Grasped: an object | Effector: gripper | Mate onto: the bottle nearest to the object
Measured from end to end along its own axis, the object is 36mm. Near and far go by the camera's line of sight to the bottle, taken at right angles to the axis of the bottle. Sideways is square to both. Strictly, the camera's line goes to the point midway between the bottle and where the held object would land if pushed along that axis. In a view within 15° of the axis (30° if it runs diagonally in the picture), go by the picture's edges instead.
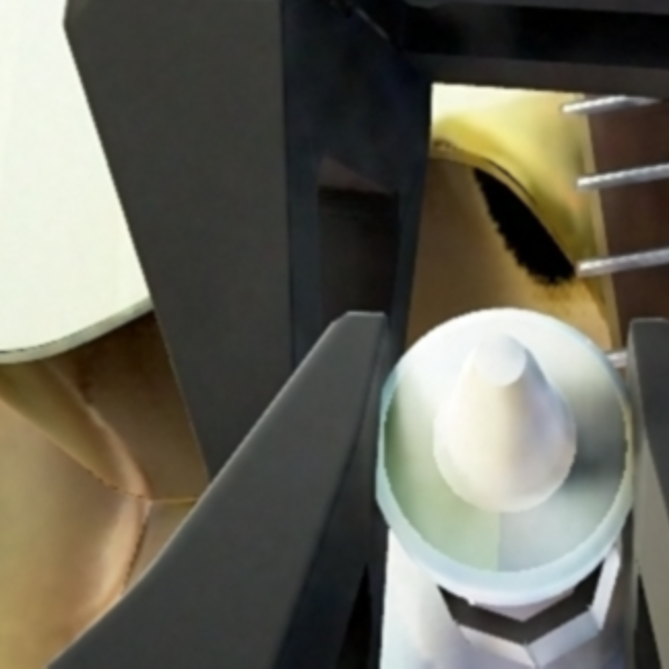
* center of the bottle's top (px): [517, 542]
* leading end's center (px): [506, 468]
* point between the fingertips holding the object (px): [507, 389]
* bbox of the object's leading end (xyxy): [380, 341, 632, 605]
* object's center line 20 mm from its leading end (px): [503, 415]
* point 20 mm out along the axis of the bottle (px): [478, 454]
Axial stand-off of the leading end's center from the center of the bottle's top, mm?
Hard to tell when looking along the axis: about 0 to 11 mm. A look from the side would settle it.
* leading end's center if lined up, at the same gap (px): [511, 527]
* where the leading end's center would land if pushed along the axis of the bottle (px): [513, 485]
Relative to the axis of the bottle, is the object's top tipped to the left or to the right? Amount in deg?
2° right
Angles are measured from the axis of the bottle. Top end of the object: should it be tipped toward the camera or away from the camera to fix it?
away
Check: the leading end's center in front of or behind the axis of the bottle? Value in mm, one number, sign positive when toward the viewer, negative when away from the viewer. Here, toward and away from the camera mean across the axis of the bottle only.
-3.5
